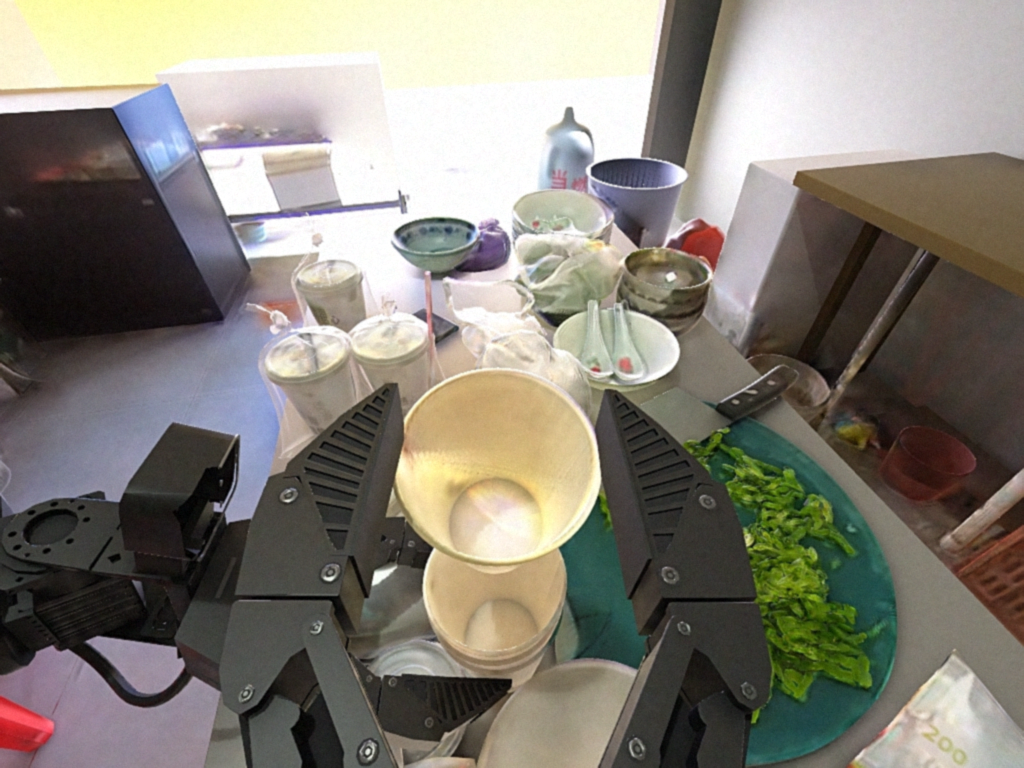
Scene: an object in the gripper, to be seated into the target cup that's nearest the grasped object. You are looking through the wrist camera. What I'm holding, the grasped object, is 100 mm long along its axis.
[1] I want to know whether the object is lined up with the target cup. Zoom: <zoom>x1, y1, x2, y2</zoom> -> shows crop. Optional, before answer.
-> <zoom>280, 200, 800, 720</zoom>
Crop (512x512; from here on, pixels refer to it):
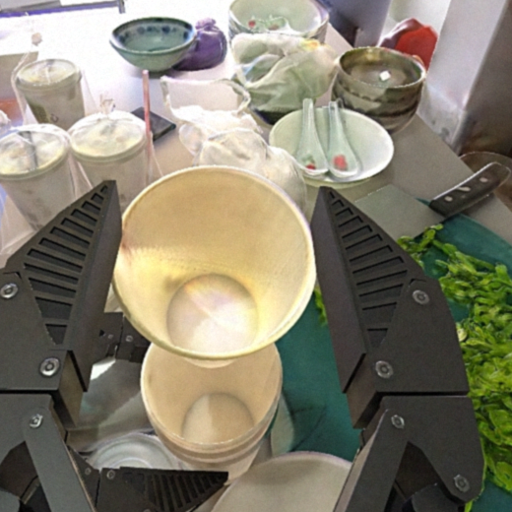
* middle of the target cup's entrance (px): (211, 369)
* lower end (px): (212, 319)
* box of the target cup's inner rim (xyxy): [144, 311, 278, 444]
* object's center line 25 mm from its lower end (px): (212, 306)
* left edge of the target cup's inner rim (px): (143, 377)
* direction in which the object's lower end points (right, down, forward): [-0.04, 0.53, 0.85]
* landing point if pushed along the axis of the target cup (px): (213, 334)
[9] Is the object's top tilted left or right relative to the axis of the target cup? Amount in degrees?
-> 1.5° right
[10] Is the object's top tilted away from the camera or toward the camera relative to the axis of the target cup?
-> toward
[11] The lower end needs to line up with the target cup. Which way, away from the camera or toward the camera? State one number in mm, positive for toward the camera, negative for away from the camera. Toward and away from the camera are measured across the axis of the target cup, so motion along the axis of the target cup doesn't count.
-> 21.1
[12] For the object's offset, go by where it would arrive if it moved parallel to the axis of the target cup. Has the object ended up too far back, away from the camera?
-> Yes
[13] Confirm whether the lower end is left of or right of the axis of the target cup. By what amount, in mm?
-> 2.7 mm right
